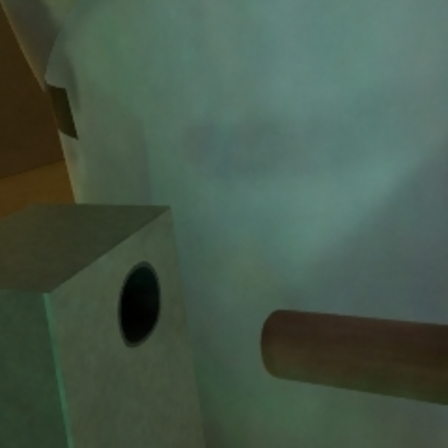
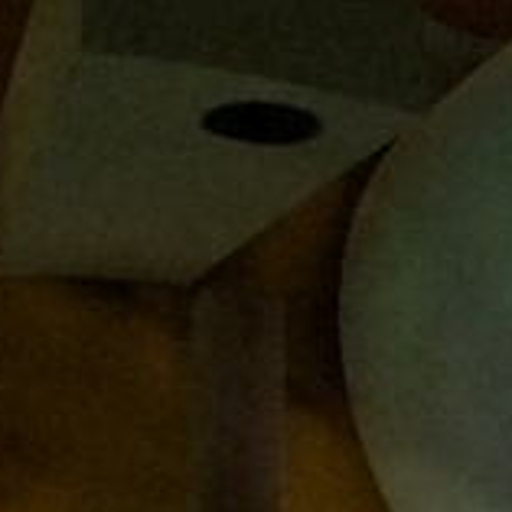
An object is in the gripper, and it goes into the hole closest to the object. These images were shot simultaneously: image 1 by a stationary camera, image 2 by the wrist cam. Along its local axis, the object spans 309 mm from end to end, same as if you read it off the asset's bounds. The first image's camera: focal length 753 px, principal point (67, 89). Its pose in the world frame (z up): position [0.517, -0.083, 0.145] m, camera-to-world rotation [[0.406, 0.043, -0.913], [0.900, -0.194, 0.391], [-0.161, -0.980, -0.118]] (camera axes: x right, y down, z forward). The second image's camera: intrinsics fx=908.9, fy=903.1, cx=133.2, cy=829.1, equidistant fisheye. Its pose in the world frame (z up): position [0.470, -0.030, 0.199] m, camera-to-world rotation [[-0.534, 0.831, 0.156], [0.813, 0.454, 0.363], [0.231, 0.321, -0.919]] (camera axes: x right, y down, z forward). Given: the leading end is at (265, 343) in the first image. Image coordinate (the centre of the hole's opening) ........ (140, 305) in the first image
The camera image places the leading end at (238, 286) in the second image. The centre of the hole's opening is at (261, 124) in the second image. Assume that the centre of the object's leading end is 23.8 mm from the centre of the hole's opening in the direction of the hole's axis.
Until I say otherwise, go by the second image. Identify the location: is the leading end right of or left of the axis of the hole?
Left

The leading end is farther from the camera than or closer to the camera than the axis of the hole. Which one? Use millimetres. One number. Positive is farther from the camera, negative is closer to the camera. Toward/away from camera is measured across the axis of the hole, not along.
2

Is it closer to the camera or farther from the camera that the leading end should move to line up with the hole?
Closer

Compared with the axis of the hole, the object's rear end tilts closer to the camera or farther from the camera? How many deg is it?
0.0°

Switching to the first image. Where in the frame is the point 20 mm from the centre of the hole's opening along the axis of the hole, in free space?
(245, 316)

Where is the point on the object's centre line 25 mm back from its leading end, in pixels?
(433, 361)

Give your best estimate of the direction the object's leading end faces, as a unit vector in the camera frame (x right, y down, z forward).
[-0.83, 0.08, 0.55]

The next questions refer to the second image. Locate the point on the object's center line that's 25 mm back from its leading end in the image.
(239, 466)

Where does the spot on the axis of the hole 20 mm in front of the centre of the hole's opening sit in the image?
(261, 255)

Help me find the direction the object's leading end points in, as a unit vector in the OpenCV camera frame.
[0.00, -0.95, -0.32]

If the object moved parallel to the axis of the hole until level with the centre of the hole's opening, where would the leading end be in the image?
(238, 131)

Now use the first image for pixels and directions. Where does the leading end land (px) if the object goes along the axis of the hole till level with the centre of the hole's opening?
(138, 327)
